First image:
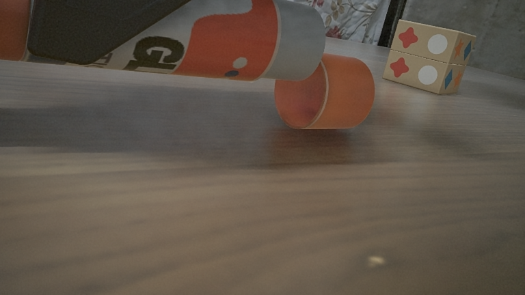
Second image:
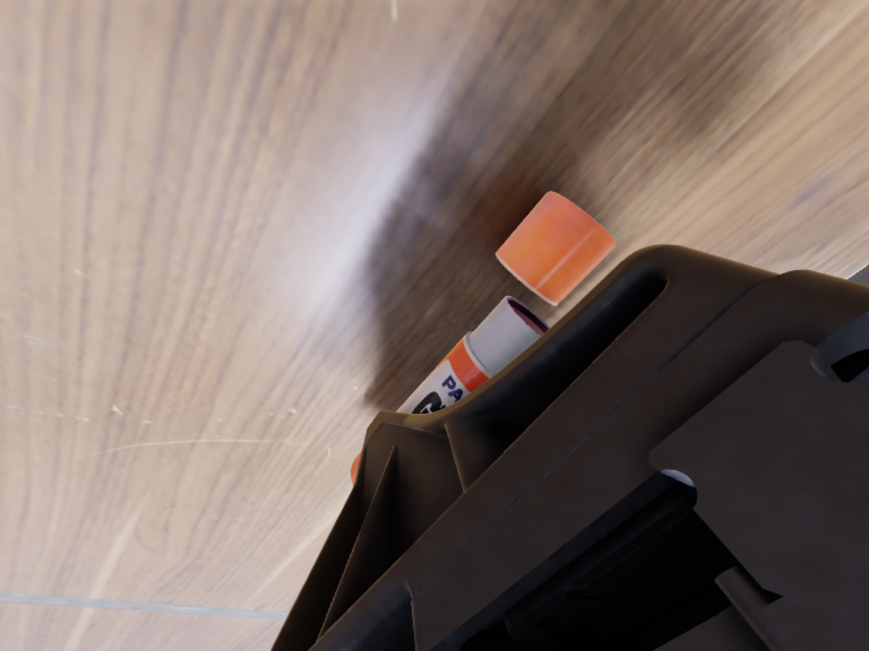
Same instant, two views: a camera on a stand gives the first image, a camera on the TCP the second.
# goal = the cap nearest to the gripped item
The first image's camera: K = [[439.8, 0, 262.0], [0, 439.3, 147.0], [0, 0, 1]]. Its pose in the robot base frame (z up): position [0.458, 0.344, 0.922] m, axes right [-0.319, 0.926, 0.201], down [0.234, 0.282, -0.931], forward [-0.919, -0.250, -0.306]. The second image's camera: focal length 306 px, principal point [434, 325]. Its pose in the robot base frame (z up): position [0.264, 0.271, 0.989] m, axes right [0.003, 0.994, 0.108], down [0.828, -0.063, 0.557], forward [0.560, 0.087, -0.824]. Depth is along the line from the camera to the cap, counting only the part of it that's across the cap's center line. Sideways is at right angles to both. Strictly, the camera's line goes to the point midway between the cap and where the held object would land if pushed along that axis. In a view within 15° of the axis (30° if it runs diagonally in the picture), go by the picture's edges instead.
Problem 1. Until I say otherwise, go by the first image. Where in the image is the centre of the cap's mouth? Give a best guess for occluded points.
[298, 89]

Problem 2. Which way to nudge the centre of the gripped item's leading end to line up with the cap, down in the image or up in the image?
Down

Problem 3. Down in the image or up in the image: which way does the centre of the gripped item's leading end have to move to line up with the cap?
Down

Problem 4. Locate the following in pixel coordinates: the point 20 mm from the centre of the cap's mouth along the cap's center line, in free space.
[250, 86]

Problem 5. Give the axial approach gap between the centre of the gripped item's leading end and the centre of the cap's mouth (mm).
7 mm

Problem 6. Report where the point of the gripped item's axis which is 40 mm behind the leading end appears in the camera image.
[186, 25]

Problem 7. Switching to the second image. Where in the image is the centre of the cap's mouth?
[525, 278]

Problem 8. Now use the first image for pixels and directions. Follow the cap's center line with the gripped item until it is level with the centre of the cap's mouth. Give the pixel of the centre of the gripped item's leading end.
[314, 45]

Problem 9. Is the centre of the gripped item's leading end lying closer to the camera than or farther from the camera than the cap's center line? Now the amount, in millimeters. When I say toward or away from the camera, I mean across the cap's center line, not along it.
Closer, 5 mm

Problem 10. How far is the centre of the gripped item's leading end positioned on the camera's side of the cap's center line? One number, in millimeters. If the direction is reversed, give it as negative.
5

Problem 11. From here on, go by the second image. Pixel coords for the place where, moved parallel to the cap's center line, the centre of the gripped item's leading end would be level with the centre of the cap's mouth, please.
[550, 306]

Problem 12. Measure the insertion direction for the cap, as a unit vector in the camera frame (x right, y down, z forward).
[0.59, -0.70, -0.40]

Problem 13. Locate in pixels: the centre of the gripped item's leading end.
[534, 321]

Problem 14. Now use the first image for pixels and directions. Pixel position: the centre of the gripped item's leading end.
[299, 43]

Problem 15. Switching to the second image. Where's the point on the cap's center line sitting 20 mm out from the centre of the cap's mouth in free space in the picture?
[487, 320]

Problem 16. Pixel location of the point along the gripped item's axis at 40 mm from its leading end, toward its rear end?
[456, 398]

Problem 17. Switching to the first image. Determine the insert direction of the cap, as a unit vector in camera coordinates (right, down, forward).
[0.81, -0.02, 0.59]
